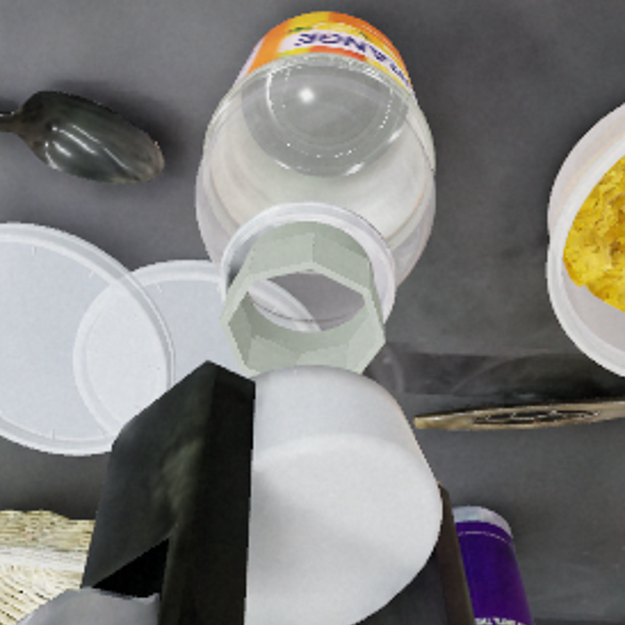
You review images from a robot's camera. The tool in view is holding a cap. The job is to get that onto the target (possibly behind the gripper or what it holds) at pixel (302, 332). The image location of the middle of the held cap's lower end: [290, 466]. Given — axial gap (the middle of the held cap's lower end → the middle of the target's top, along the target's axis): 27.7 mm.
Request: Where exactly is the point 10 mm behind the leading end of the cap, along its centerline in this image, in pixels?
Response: [307, 525]

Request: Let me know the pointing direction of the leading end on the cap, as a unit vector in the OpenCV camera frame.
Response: [-0.24, -0.40, 0.89]

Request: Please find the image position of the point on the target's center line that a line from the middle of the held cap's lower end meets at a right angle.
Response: [291, 457]

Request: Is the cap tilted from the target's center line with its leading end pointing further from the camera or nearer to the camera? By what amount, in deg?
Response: 4.3° further

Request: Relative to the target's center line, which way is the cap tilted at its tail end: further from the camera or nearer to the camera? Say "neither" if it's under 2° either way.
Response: Nearer

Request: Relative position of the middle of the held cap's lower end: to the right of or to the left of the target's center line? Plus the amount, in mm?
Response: 0.0 mm

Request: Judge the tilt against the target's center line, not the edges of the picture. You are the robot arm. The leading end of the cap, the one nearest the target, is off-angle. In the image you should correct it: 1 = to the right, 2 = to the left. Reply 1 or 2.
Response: 1

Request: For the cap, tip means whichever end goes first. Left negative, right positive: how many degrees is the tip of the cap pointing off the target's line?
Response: -15.8°
